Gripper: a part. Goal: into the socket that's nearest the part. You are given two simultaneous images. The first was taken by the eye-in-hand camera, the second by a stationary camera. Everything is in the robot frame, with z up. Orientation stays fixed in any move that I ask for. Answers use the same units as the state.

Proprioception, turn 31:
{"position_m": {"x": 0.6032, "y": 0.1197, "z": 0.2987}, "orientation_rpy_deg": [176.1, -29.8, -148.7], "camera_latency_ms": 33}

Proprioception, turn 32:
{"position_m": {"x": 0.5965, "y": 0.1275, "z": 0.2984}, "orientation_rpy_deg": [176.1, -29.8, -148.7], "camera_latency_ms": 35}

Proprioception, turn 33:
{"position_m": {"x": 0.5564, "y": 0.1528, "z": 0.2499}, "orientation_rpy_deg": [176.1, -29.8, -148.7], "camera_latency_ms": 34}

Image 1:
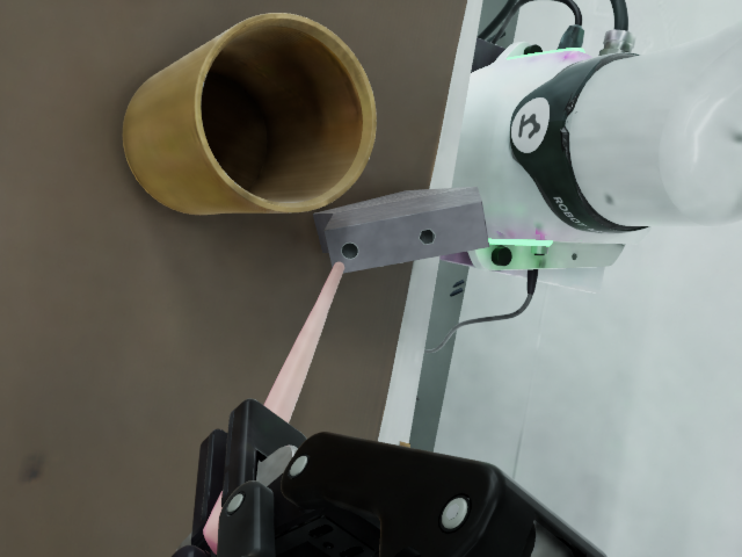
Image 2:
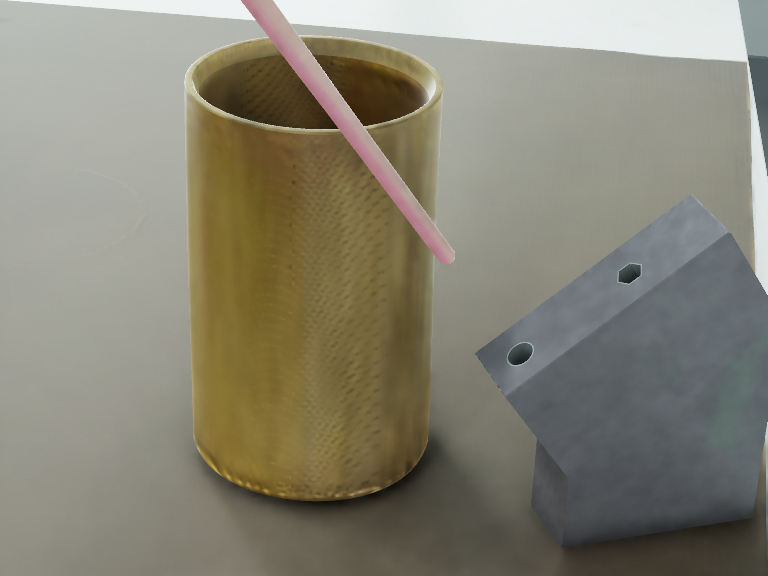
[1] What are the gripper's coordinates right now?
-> {"x": 0.5564, "y": 0.1528, "z": 0.2499}
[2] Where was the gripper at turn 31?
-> {"x": 0.6032, "y": 0.1197, "z": 0.2987}
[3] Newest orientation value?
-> [176.1, -29.8, -148.7]
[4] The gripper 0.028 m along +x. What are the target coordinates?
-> {"x": 0.5844, "y": 0.1528, "z": 0.2499}
